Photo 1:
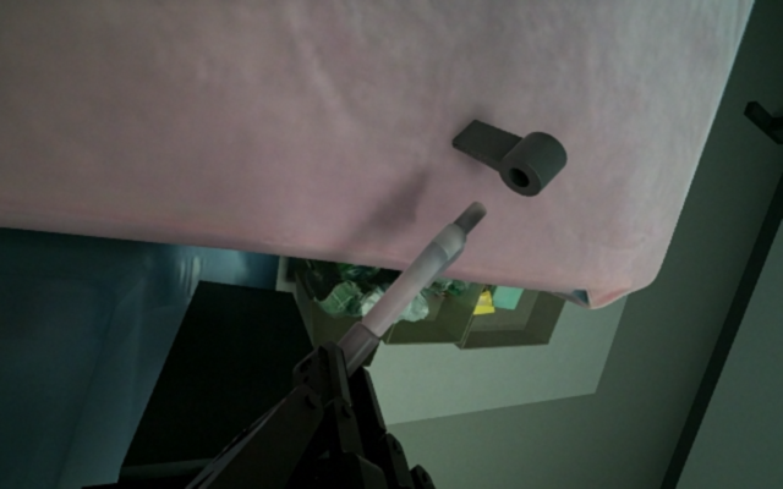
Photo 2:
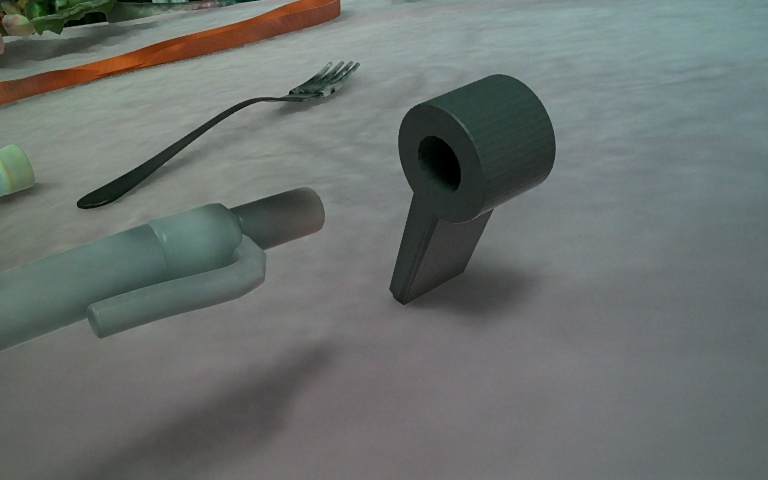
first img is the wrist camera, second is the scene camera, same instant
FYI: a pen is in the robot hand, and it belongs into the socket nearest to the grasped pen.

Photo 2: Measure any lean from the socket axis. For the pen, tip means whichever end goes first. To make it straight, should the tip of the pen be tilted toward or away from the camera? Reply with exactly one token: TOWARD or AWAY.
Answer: TOWARD
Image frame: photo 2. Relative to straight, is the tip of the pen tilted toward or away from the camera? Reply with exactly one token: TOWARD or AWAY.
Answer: AWAY
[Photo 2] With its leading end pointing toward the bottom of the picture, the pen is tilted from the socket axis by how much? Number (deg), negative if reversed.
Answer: 4
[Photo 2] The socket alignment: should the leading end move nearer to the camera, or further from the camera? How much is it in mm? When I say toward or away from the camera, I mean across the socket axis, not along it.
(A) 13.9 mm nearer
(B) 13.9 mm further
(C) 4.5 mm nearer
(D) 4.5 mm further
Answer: C
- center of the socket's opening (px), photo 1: (518, 177)
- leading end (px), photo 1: (480, 207)
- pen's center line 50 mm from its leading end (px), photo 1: (424, 269)
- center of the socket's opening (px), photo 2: (438, 165)
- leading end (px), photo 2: (314, 207)
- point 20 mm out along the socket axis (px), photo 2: (373, 194)
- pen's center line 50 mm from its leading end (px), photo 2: (98, 283)
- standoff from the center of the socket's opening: 32.6 mm
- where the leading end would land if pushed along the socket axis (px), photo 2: (424, 158)
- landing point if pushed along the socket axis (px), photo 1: (516, 170)
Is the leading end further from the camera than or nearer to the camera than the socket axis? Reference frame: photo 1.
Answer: nearer
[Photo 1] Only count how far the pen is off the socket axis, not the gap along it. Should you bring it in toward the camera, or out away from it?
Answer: Out away from it
